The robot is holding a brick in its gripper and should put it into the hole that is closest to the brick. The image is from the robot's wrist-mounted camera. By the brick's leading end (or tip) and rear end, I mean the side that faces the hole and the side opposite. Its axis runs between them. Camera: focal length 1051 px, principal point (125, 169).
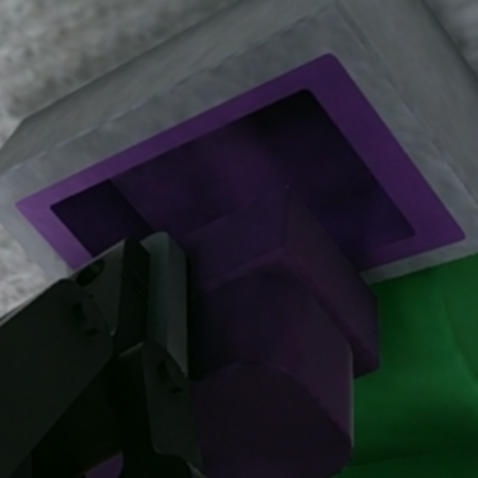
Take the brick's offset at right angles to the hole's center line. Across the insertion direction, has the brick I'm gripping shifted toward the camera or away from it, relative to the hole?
It has shifted away from the camera.
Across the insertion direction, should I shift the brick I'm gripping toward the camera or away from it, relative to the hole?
I should shift it toward the camera.
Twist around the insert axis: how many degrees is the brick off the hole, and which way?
2°, clockwise
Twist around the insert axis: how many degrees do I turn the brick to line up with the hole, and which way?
2°, counterclockwise
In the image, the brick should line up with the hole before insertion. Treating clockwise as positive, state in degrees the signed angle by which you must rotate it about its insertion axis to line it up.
-2°
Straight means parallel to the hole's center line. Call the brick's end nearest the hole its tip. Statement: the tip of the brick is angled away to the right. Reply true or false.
false
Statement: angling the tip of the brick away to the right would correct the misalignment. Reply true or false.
true
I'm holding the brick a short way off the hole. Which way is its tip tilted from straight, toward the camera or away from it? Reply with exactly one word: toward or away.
away
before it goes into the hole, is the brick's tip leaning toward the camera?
no
